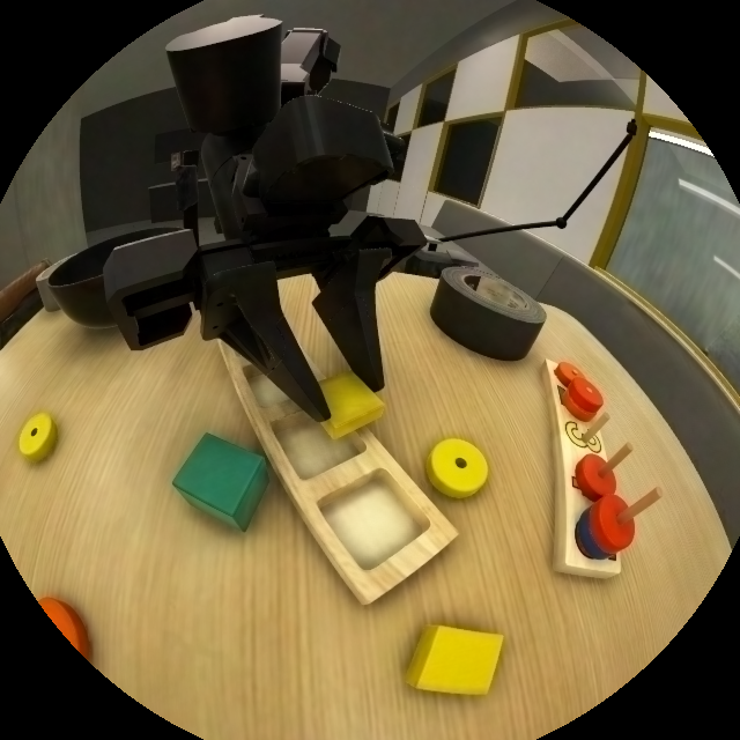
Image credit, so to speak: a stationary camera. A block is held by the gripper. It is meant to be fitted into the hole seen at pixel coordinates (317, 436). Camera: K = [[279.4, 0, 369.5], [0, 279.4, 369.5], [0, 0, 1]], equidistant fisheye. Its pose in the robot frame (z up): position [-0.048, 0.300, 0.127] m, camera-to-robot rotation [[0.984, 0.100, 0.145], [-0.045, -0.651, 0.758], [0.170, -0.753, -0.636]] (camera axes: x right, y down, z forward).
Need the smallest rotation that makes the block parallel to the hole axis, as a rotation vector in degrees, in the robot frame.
[0, -1, 0]
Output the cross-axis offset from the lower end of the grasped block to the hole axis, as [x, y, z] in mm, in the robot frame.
[-11.8, -15.8, 0.0]
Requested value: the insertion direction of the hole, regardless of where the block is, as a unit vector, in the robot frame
[0.00, 0.00, -1.00]
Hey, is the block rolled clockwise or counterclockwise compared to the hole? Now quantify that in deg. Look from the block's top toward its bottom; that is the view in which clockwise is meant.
Counterclockwise, 2°
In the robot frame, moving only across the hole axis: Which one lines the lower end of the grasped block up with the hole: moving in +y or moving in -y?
-y
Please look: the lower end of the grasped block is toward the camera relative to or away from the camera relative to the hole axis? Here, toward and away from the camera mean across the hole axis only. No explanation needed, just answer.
Away
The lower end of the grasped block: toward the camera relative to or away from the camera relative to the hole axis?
Away
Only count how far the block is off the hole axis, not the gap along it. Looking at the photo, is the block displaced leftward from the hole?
No
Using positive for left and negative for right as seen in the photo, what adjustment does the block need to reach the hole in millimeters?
+11.3 mm
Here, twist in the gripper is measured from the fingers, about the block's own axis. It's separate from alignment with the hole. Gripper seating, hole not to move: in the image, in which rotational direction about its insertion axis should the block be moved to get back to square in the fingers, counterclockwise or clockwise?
Counterclockwise
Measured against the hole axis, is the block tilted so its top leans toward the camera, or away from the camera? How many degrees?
0°
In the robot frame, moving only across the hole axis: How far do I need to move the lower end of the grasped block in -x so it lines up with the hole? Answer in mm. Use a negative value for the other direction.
11.8
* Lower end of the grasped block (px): x=341, y=408
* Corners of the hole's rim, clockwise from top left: x=268, y=422, x=331, y=399, x=370, y=449, x=301, y=482
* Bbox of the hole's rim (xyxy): [268, 399, 370, 482]
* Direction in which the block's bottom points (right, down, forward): [-0.18, 0.76, 0.63]
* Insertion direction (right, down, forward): [-0.17, 0.75, 0.64]
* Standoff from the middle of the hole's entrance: 5.8 mm
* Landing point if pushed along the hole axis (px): x=340, y=415
